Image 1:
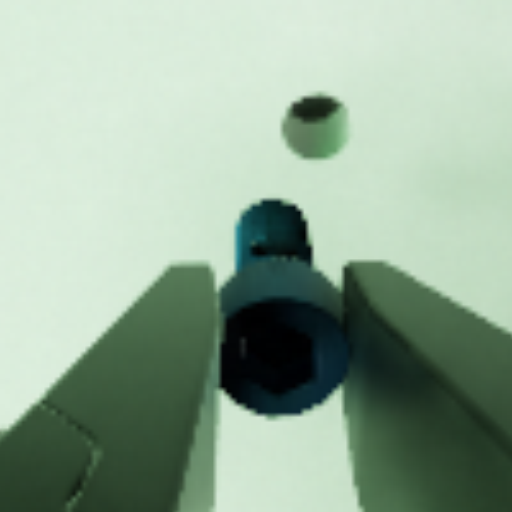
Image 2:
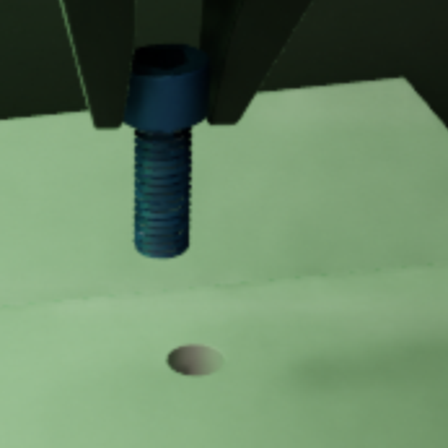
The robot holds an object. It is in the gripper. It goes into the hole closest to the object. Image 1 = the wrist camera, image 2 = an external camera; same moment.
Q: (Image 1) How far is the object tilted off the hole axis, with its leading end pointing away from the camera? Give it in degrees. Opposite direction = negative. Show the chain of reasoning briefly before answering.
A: If it were straight, the object would be seen about 26° from end-on
It's seen about 25° from end-on
Its tail end leans 26 - 25 = 1° nearer to the camera, so its leading end points further from the camera
Answer: +1

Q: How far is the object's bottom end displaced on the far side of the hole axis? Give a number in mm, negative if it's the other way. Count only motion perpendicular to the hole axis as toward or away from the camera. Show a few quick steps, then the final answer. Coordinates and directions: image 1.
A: Image 1: leading end at [271, 229], hole at [317, 127]
Image 2: leading end at [161, 245], hole at [195, 359]
Let g be the gap along the axis, d the offset away from image 1's camera, and s the offset to the right in image 1
s ≈ -6.5 mm
In image 1 it looks 10.5 mm out along the axis: 0.36 g + 0.93 d + 0.06 s = 10.5
In image 2 it looks 16.9 mm out along the axis: 0.83 g - 0.53 d + 0.18 s = 16.9
Solving: g = 23.5 mm, d = 2.6 mm
Answer: +2.6

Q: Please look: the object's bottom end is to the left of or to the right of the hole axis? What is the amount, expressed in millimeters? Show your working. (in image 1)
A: Leading end at [271, 229], hole at [317, 127]
Gap along the axis ≈ 23.5 mm
Pushed straight in, it lands at [268, 150]
Its miss has a component of 50.4 px to the left
Scale that way ≈ 7.7 px/mm
Offset = 50.4 / 7.7 = 6.5 mm
Answer: Left, 6.5 mm
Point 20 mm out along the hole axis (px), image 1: [326, 191]
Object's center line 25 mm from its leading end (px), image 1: [276, 344]
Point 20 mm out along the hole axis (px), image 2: [198, 251]
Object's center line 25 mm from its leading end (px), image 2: [162, 86]
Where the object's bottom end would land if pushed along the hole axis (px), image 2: [161, 374]

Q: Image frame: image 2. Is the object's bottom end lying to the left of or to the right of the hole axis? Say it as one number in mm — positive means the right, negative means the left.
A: -5.5
